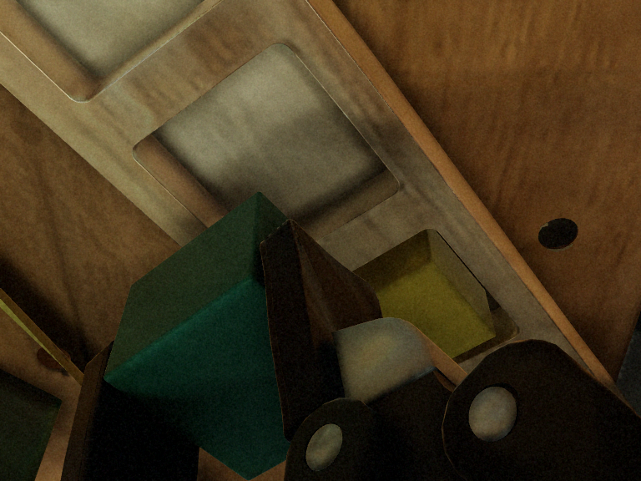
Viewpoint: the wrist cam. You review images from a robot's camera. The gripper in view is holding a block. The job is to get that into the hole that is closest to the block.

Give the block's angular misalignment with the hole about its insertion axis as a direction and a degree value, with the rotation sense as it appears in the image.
anticlockwise 3 deg
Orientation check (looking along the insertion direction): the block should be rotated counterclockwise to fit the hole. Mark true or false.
False
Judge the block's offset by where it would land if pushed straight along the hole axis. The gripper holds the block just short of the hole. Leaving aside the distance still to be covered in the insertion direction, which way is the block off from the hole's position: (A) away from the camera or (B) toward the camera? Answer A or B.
A
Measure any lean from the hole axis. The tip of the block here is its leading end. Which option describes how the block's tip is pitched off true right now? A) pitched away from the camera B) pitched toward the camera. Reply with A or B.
A
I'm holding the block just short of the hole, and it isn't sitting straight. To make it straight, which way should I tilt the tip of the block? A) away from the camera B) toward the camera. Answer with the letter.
B
